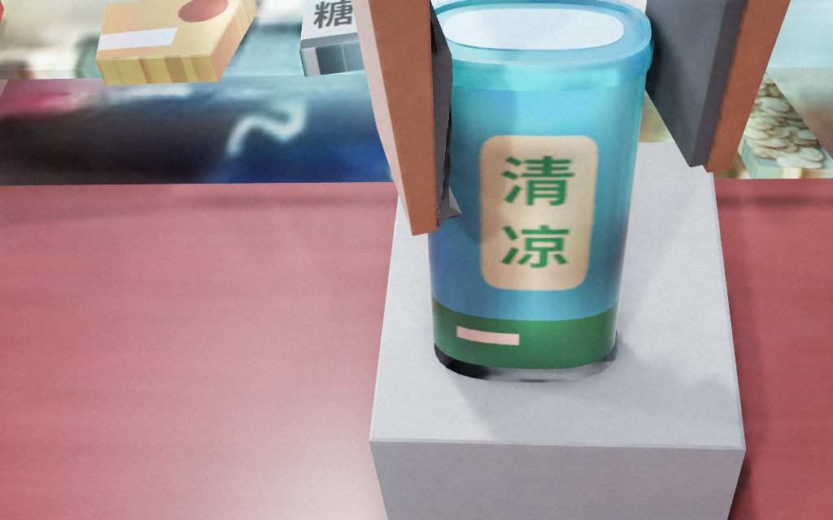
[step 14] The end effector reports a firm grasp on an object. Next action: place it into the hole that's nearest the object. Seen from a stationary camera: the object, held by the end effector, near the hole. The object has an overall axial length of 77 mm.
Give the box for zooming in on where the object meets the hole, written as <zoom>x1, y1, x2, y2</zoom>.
<zoom>260, 0, 770, 510</zoom>
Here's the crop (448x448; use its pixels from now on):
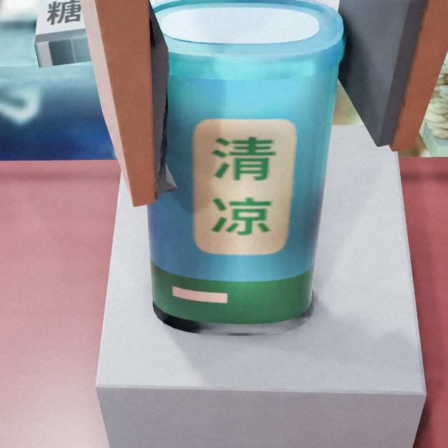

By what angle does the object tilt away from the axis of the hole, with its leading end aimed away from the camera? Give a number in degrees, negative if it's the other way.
-5

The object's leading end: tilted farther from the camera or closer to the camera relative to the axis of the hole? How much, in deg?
5 degrees closer

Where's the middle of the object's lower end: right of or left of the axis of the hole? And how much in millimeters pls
0.4 mm left

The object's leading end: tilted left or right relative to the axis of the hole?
Left

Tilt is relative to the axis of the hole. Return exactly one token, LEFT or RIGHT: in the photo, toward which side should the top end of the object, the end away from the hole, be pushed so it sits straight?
LEFT
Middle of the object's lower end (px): (231, 290)
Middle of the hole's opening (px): (232, 298)
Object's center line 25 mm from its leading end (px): (233, 218)
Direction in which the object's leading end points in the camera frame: [0.05, 0.70, 0.71]
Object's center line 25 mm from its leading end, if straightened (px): (229, 226)
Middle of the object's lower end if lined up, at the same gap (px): (232, 290)
